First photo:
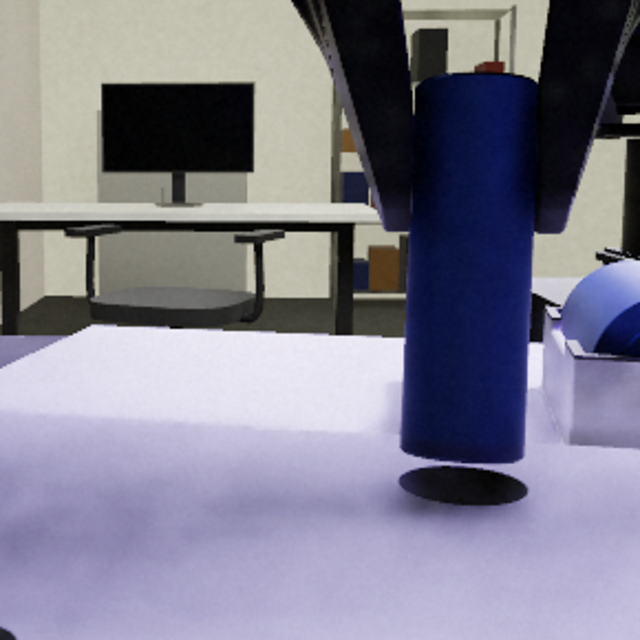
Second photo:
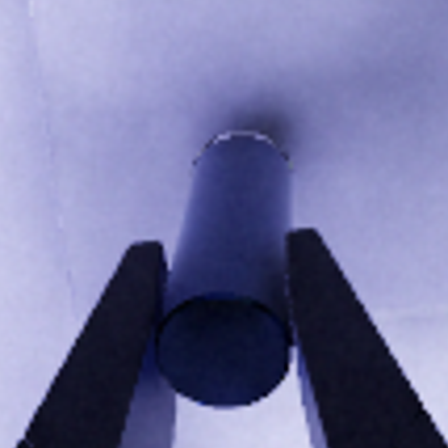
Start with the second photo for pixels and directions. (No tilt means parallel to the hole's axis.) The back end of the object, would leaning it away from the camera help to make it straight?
No

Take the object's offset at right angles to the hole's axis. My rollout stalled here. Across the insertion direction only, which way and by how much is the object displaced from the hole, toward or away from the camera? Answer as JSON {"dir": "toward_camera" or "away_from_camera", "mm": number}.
{"dir": "toward_camera", "mm": 1.5}

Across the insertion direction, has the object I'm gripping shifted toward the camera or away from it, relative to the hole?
It has shifted toward the camera.

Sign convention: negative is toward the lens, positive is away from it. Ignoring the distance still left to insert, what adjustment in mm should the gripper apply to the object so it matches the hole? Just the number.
1.5

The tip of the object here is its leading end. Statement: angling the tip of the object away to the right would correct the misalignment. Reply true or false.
true

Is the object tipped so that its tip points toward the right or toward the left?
Its tip points toward the left.

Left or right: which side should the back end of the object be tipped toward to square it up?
Left
